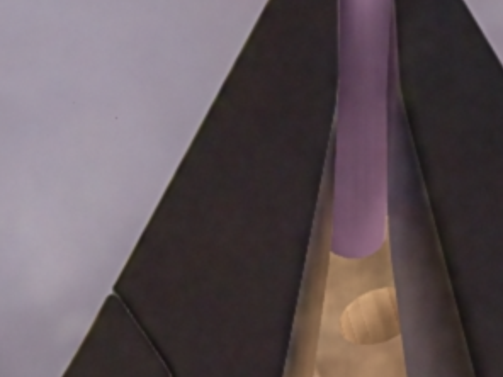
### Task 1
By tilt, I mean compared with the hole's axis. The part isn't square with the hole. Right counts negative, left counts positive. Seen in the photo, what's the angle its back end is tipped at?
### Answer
-14°
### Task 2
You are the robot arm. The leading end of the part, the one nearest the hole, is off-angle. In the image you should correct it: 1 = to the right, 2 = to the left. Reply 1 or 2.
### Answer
1
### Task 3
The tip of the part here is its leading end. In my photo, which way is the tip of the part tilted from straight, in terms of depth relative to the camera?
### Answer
Away from the camera
